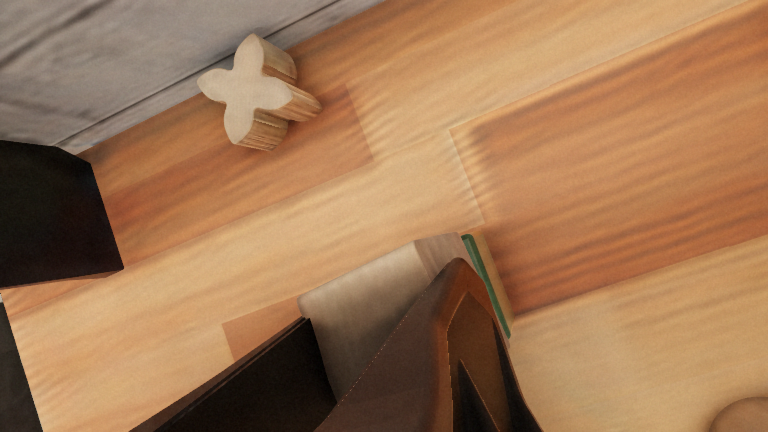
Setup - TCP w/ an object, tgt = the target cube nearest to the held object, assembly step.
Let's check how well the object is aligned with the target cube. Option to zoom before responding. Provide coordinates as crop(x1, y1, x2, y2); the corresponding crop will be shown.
crop(280, 160, 530, 410)
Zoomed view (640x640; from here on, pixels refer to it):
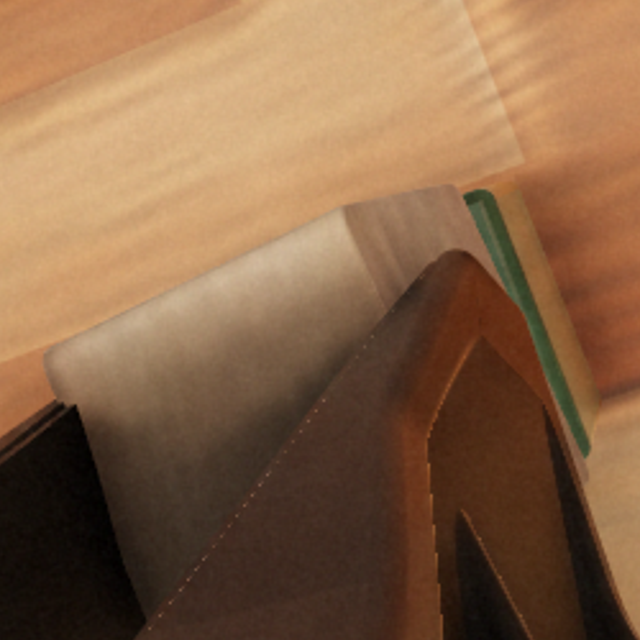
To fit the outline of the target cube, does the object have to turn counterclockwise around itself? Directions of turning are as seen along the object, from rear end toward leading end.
No
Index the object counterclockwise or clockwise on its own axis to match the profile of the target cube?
Clockwise
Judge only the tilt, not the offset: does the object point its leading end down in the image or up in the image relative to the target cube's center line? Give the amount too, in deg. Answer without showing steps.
Up, 2°
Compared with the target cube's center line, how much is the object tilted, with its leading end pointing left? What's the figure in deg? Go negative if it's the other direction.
-9
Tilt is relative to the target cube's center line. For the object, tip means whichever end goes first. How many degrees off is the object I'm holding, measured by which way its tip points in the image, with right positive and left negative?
9°
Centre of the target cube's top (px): (411, 366)
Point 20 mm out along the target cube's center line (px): (374, 403)
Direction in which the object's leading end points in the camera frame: [0.42, -0.04, 0.91]
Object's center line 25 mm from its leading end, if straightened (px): (327, 441)
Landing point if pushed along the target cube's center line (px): (408, 362)
